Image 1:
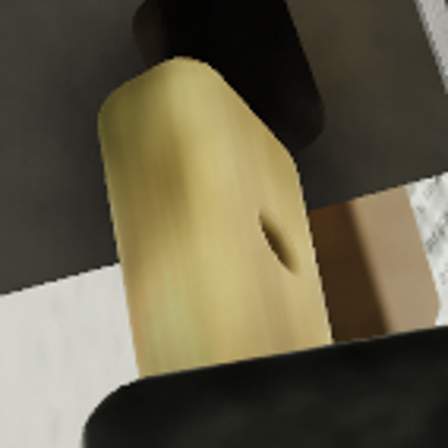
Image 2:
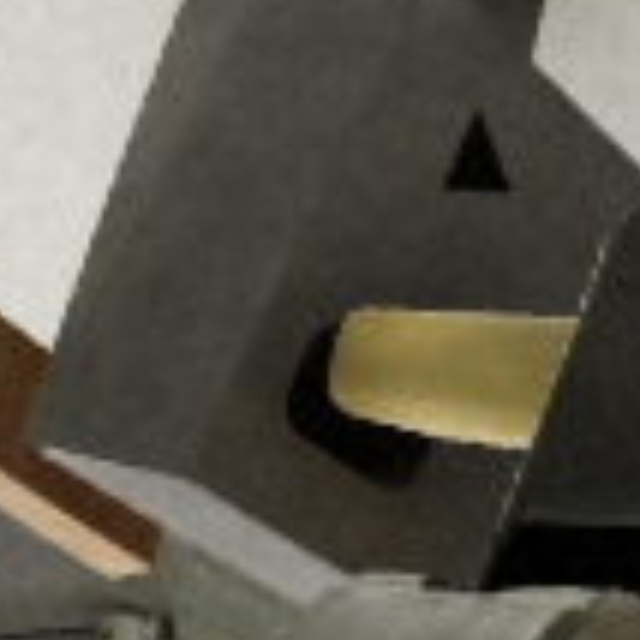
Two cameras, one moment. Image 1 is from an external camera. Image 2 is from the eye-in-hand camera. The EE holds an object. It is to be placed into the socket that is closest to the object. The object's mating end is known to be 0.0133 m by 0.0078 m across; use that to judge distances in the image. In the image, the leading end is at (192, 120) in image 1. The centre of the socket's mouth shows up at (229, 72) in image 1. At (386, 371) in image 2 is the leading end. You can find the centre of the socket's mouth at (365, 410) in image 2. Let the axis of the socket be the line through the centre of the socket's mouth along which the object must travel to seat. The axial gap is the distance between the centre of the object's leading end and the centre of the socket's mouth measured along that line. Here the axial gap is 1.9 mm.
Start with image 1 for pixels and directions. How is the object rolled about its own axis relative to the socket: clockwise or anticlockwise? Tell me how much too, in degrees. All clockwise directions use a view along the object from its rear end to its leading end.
Anticlockwise, 16°
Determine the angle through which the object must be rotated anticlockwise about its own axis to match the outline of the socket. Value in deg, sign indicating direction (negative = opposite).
-16
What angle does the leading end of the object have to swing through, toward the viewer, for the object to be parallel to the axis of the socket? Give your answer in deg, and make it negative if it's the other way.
-3
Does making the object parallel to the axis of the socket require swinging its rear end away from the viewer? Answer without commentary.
No
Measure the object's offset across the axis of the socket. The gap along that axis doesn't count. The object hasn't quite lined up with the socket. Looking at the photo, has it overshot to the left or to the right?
It has overshot to the left.
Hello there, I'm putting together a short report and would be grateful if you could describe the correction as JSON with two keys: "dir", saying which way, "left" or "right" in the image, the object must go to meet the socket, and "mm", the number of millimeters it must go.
{"dir": "right", "mm": 3}
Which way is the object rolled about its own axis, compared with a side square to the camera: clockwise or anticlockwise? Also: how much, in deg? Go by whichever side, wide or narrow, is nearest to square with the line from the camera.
Anticlockwise, 24°
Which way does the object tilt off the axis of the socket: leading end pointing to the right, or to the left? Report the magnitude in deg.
Left, 2°
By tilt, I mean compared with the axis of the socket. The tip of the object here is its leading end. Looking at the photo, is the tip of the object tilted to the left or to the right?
To the left.
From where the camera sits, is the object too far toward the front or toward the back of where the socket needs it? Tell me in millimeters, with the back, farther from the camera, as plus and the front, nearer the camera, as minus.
+2 mm
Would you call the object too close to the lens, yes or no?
No
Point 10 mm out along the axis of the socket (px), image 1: (245, 182)
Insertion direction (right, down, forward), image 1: [-0.06, -0.64, 0.77]
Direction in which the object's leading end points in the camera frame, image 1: [-0.10, -0.67, 0.74]
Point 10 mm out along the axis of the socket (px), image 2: (456, 422)
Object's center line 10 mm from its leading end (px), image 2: (473, 380)
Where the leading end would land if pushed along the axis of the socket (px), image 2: (369, 370)
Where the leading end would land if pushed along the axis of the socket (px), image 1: (189, 100)
